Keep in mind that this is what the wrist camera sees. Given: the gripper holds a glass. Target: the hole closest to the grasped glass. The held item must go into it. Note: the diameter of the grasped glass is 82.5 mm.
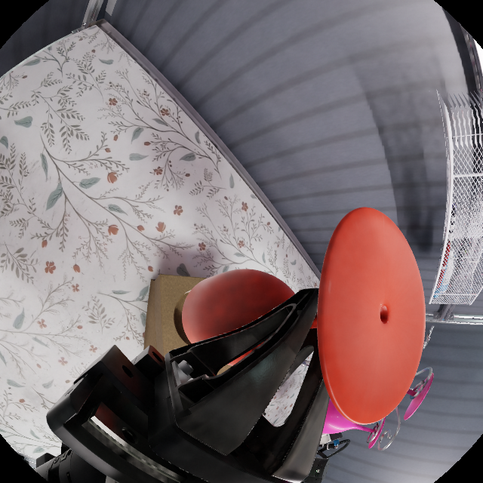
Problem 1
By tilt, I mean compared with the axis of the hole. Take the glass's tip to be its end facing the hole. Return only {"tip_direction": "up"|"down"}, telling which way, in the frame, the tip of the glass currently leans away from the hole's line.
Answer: {"tip_direction": "up"}

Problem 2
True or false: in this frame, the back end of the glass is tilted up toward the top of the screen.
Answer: False

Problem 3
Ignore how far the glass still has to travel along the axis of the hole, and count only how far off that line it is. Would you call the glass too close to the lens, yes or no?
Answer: Yes

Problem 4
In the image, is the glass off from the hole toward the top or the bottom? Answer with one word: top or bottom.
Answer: bottom

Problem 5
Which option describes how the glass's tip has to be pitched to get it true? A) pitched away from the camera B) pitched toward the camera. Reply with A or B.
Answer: B
